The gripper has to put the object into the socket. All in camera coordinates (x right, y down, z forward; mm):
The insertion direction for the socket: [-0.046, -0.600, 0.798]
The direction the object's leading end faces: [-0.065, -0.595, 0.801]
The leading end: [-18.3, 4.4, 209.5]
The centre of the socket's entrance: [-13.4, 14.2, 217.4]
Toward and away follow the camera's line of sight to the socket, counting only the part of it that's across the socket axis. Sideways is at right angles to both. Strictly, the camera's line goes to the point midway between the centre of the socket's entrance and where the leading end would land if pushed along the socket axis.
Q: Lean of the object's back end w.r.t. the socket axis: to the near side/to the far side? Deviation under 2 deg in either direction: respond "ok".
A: ok
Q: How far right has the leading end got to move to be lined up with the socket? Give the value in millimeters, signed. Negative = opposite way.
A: 5.7
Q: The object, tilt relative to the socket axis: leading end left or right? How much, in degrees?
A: 1.1 deg left
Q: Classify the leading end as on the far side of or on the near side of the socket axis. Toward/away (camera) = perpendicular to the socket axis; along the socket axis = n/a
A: near side
